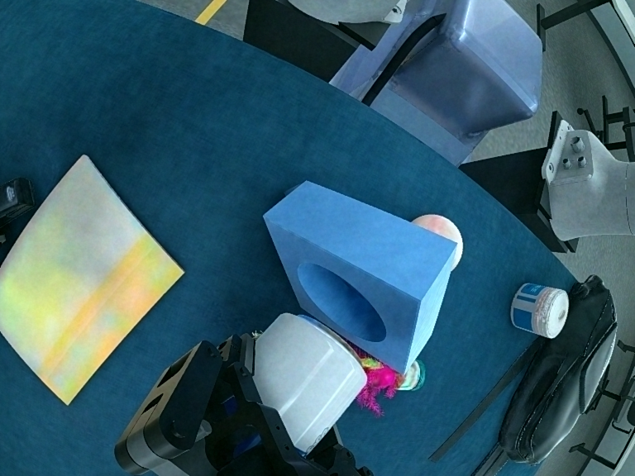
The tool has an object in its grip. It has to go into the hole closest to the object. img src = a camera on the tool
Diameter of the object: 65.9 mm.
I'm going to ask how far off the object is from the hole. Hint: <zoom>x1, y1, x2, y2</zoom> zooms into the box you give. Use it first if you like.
<zoom>190, 240, 390, 440</zoom>
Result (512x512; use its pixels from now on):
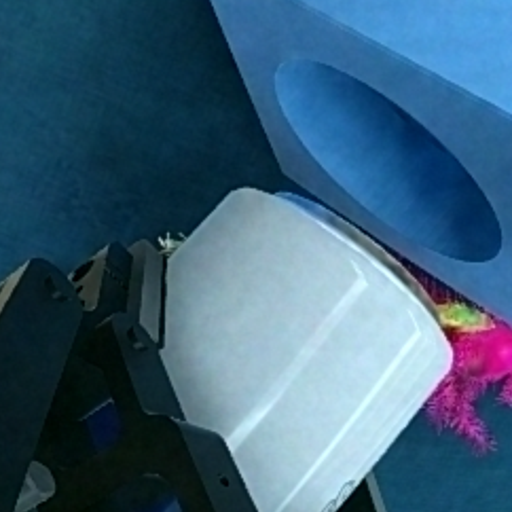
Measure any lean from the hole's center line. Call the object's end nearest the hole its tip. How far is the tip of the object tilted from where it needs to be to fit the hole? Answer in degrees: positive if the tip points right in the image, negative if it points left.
-2°
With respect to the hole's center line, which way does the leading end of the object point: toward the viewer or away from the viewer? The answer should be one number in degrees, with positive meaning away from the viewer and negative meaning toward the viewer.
0
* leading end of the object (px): [356, 261]
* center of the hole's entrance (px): [382, 167]
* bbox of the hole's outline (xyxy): [275, 59, 502, 262]
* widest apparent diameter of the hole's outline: 287 px
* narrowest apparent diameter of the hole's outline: 100 px
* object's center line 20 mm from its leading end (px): [302, 325]
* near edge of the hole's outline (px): [416, 120]
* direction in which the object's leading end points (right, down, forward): [0.63, -0.64, 0.44]
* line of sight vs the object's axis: 77°
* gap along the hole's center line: 22 mm
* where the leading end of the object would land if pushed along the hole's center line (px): [414, 193]
